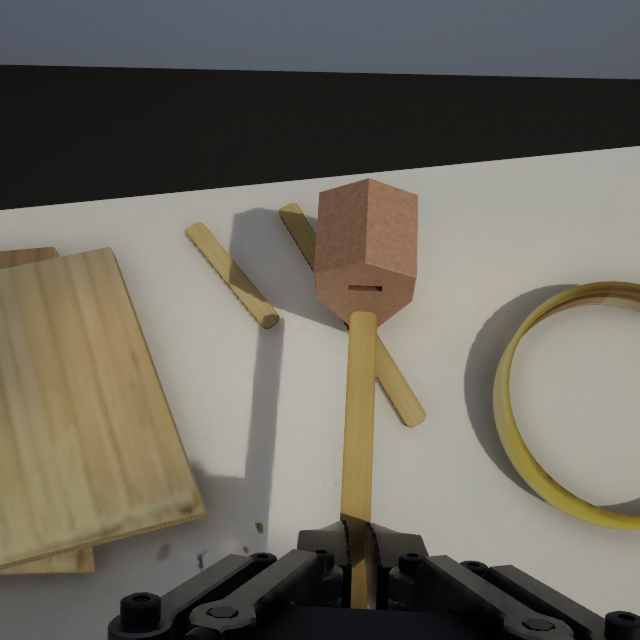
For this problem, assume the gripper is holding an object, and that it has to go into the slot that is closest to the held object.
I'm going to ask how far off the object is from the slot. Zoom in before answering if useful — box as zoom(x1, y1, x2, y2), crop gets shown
zoom(300, 260, 450, 410)
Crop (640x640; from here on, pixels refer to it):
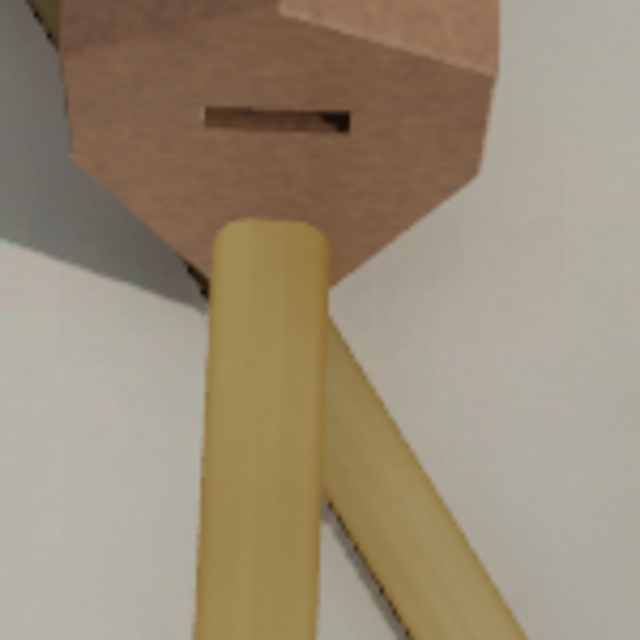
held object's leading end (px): (272, 224)
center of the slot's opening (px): (276, 120)
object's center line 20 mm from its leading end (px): (262, 461)
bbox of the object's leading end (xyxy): [216, 217, 327, 230]
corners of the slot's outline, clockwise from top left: (203, 107), (350, 112), (348, 134), (203, 129)
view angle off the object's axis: 67.6°
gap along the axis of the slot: 11.5 mm
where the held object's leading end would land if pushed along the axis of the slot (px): (277, 94)
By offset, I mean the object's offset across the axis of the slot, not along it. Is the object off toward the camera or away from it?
toward
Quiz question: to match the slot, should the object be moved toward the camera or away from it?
Away from it
